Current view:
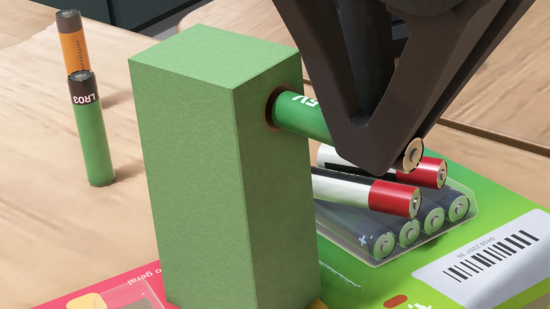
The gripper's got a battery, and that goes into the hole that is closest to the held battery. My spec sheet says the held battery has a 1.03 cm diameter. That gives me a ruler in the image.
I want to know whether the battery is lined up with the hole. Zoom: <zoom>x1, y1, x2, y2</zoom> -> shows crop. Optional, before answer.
<zoom>260, 70, 360, 170</zoom>
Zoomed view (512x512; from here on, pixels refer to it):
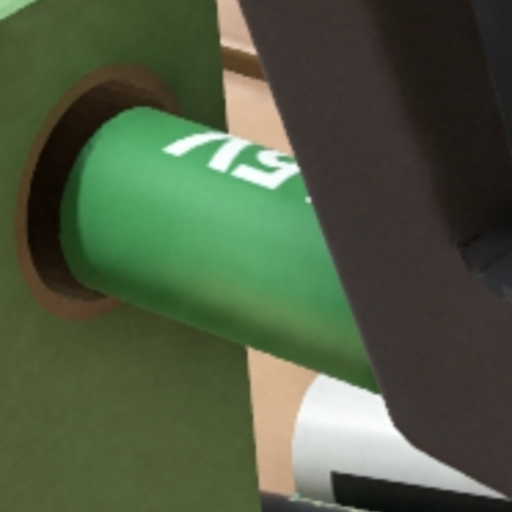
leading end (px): x=114, y=195
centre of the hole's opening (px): x=102, y=191
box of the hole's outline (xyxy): [26, 78, 176, 303]
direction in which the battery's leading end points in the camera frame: [-0.77, -0.30, 0.56]

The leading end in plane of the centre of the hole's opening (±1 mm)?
yes
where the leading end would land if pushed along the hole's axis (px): x=107, y=193
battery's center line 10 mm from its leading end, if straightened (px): x=258, y=238
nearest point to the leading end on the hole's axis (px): x=109, y=193

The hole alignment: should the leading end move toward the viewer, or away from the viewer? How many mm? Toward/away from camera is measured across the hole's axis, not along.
0 mm

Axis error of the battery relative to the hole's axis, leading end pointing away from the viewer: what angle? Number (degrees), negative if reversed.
-2

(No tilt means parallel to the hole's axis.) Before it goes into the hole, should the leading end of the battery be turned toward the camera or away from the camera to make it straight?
away
